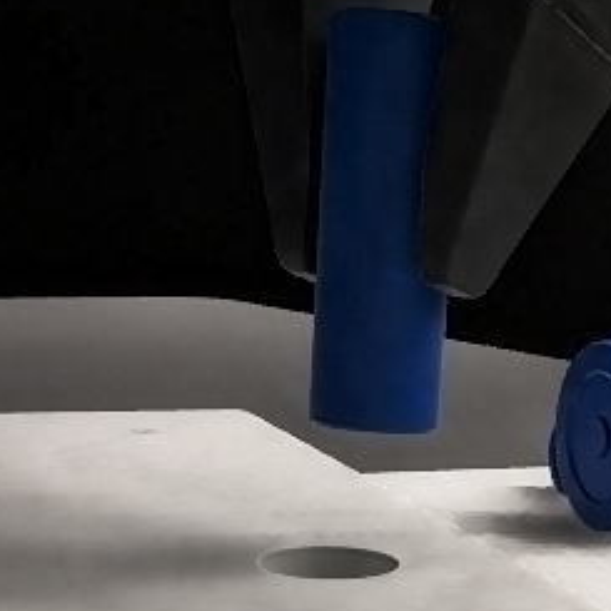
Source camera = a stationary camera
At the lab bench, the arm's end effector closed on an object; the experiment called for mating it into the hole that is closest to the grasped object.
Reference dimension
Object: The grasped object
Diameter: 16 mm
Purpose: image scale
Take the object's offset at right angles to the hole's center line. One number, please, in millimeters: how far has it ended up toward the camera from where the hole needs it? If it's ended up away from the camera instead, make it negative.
-8.4 mm
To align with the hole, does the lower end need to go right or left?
left
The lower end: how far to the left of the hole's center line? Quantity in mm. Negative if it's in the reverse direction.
-5.1
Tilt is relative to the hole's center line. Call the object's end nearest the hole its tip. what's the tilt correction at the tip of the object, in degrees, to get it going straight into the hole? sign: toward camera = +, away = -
-4°
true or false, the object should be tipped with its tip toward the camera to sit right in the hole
false
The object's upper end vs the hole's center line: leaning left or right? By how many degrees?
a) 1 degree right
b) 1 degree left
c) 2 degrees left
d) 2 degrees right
d
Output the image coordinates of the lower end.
(373, 426)
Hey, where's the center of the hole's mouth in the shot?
(328, 561)
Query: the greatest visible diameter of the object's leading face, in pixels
130
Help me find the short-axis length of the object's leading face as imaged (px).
12
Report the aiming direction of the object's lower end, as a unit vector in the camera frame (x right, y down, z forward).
[-0.08, 0.98, 0.17]
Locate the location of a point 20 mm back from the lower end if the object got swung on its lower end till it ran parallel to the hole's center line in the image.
(377, 264)
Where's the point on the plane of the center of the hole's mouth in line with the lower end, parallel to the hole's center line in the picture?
(370, 546)
